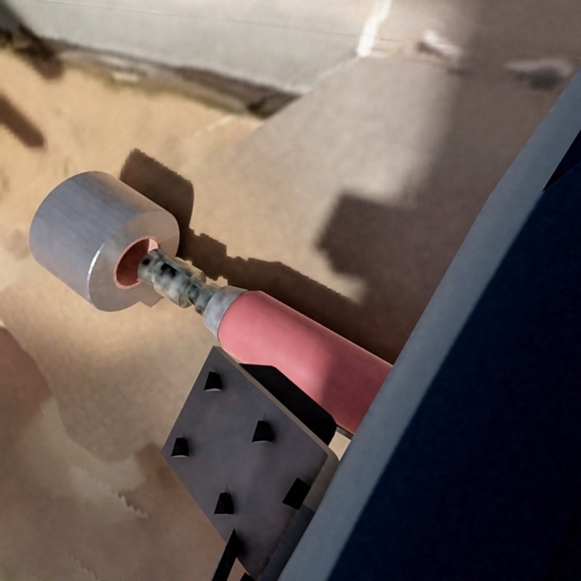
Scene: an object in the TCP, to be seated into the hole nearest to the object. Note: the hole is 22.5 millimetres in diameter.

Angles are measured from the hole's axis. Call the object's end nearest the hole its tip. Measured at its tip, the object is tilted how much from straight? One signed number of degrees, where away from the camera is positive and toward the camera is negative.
+2°

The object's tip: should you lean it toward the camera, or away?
toward

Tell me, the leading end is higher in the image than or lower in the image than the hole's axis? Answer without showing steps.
Higher

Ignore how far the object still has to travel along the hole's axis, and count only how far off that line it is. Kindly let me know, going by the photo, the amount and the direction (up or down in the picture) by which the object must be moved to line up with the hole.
Down, 2.4 mm

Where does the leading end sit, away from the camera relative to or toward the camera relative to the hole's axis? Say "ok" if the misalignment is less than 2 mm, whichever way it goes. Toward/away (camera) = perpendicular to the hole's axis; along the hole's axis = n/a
Away

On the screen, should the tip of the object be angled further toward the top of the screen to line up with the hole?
Yes

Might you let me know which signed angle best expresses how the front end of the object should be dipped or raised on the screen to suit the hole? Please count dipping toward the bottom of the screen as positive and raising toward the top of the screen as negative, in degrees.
-3°
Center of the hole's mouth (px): (138, 262)
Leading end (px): (149, 263)
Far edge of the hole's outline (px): (150, 271)
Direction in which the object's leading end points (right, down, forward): [-0.83, -0.47, 0.30]
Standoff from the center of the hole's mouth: 1.8 mm
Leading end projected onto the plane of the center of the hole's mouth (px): (146, 261)
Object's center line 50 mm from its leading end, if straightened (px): (241, 328)
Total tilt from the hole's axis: 4°
